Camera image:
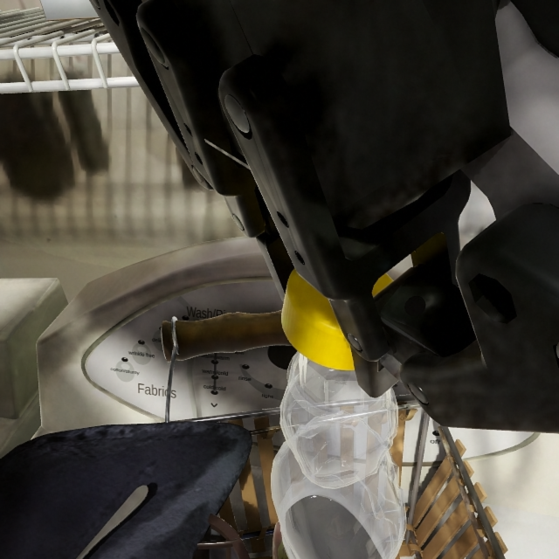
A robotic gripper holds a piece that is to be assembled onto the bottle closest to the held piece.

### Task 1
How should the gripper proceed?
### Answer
Tilt the piece's rear end 13° left and 3° away from the camera, pivoting on its leading end. Shift the piece 2.5 mm right and 1.7 mm towards the camera. Then push it straight on.
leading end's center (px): (336, 325)
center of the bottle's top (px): (344, 349)
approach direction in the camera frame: [0.08, 0.80, 0.59]
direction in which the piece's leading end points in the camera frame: [-0.13, 0.75, 0.65]
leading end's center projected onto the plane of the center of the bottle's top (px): (336, 346)
